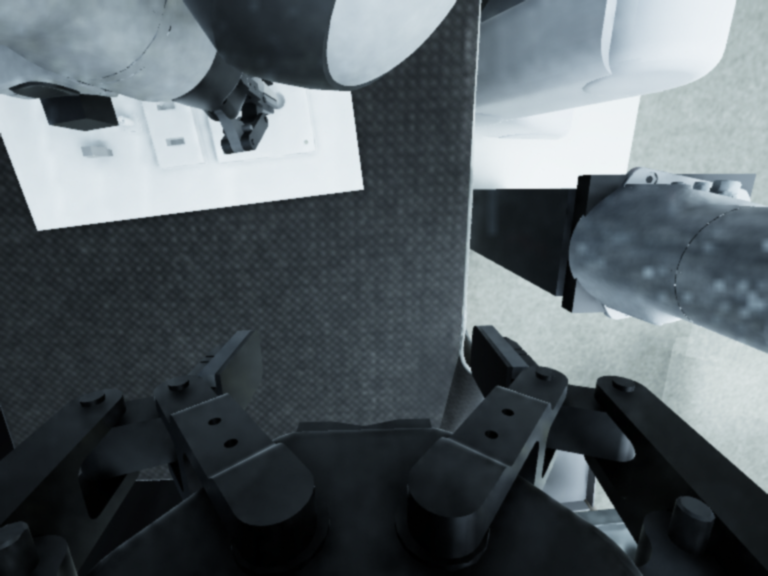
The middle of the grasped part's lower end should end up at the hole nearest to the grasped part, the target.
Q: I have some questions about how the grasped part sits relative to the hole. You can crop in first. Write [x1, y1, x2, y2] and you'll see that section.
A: [220, 60, 320, 160]
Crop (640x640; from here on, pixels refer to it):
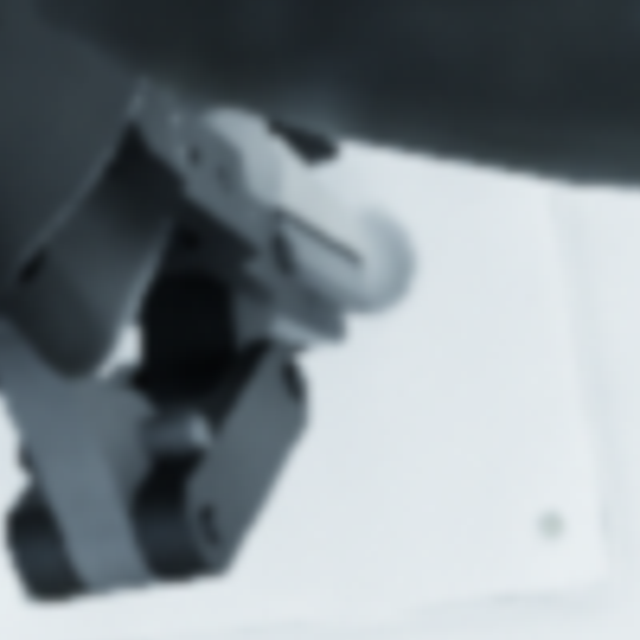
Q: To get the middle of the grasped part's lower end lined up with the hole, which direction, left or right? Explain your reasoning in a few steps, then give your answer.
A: Leading end at x=322, y=252, hole at x=362, y=257
Gap along the axis ≈ 3.2 mm
Pushed straight in, it lands at x=326, y=257
Its miss has a component of 35.1 px left
Scale that way ≈ 6.01 px/mm
Offset = 35.1 / 6.01 = 5.8 mm
Answer: Right
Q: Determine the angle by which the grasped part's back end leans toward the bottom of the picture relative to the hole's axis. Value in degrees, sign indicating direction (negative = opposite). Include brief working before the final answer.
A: Leading end at x=322, y=252
30 mm back along its center line: x=270, y=203
If it were straight, that would be at x=272, y=205
The difference has a component of 1.8 px toward the top of the picture
At about 7.19 px/mm, that's 1.8 / 7.19 = 0.3 mm
Its back end leans asin(0.3 / 30) = 1° that way, so its leading end points toward the bottom of the picture
Answer: -1
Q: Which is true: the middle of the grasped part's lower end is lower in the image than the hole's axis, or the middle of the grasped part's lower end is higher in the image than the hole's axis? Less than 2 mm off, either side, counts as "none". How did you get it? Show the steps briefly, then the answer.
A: Leading end at x=322, y=252, hole at x=362, y=257
Gap along the axis ≈ 3.2 mm
Pushed straight in, it lands at x=326, y=257
Its miss has a component of 0.2 px toward the top of the picture
Scale that way ≈ 6.55 px/mm
Offset = 0.2 / 6.55 = 0.0 mm
Answer: none
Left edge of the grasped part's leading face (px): x=273, y=252
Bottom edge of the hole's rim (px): x=366, y=314
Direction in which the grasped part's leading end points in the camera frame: [-0.04, -0.25, 0.97]
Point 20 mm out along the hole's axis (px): x=332, y=227
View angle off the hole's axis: 17°
